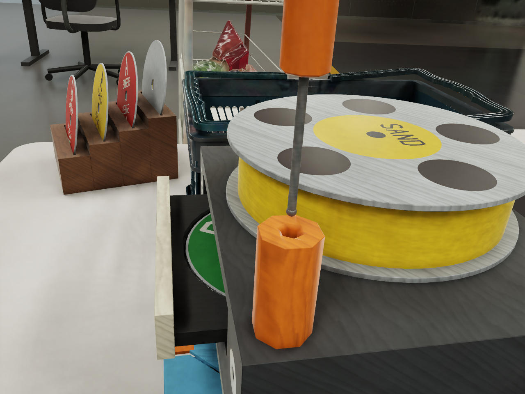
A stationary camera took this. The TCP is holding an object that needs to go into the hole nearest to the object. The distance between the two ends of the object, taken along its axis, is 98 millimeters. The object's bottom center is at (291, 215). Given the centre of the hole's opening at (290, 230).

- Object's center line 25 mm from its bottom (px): (297, 146)
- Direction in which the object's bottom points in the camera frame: [-0.05, 0.89, 0.46]
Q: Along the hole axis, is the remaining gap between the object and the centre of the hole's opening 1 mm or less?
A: No
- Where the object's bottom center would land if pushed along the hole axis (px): (289, 232)
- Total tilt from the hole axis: 0 deg
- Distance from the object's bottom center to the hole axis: 1.5 mm
